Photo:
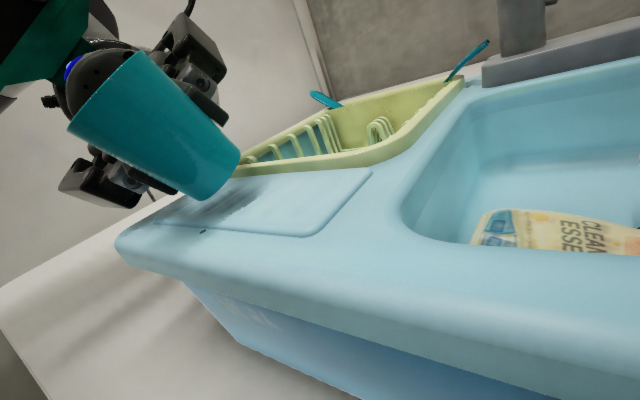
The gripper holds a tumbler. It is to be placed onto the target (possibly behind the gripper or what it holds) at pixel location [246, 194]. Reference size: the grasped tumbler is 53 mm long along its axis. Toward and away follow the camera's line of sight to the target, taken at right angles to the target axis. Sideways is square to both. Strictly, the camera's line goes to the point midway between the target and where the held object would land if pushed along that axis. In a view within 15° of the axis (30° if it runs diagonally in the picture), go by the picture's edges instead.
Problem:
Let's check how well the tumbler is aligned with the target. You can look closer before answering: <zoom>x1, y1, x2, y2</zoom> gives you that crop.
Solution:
<zoom>40, 0, 430, 390</zoom>
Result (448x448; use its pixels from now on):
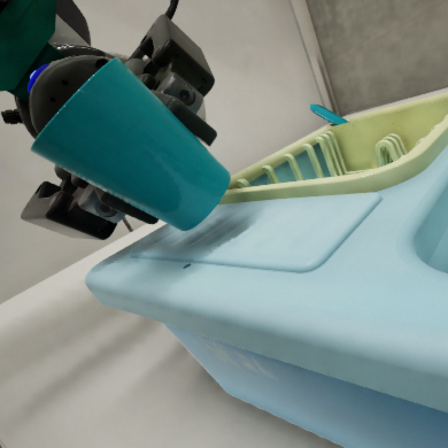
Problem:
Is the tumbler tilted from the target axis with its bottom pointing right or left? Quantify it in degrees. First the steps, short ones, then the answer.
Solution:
Bottom at (205, 201)
50 mm back along its center line: (84, 110)
If it were straight, that would be at (143, 75)
The difference has a component of 67.6 px left
At about 3.1 px/mm, that's 67.6 / 3.1 = 21.8 mm
Its rear end leans asin(21.8 / 50) = 26° that way, so its bottom points right
Final answer: 26° right
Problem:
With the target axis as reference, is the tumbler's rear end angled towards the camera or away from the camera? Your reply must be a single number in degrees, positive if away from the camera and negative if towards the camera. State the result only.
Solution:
-8
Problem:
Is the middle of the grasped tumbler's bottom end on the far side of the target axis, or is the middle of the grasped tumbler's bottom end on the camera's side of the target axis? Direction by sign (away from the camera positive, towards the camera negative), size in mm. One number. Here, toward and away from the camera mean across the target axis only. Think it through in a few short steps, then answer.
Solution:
Bottom at (205, 201), target at (237, 223)
Gap along the axis ≈ 14.6 mm
Pushed straight on, it lands at (221, 231)
Its miss has a component of 0.8 px towards the camera
Scale that way ≈ 0.64 px/mm
Offset = 0.8 / 0.64 = 1.2 mm
Final answer: -1.2
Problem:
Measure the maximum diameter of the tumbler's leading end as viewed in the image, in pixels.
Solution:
76
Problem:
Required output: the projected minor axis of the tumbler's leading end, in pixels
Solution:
22
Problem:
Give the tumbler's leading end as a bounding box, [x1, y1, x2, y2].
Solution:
[181, 172, 231, 232]
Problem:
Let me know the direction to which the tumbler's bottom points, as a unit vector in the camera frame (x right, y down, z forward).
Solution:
[0.62, 0.56, 0.55]
